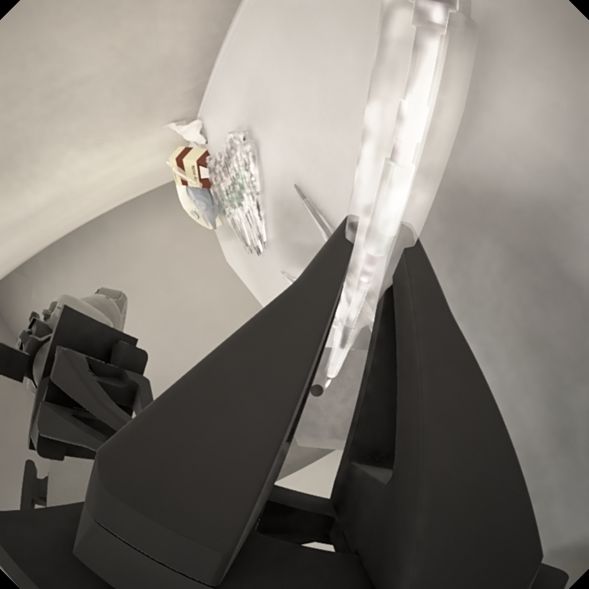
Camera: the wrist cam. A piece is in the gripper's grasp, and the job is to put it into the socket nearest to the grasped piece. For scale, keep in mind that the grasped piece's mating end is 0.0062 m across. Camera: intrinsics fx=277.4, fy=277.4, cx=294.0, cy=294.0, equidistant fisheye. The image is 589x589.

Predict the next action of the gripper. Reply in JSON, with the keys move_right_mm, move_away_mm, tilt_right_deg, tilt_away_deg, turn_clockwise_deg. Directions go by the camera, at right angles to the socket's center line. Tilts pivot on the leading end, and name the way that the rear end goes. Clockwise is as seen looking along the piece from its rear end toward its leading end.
{"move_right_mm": -4.4, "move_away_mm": 1.4, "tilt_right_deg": -5, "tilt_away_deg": -4, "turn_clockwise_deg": 0}
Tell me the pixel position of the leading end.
(326,385)
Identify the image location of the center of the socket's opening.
(316,390)
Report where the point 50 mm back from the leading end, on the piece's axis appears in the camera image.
(346,331)
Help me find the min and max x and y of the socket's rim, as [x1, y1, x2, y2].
[310, 384, 323, 396]
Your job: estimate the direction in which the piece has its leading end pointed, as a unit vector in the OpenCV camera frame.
[-0.05, 0.64, 0.76]
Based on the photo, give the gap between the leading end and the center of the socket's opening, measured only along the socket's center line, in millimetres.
15.2 mm
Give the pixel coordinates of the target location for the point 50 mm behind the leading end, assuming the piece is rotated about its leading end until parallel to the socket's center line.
(332,339)
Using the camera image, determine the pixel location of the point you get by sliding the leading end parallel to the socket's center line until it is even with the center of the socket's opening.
(324,393)
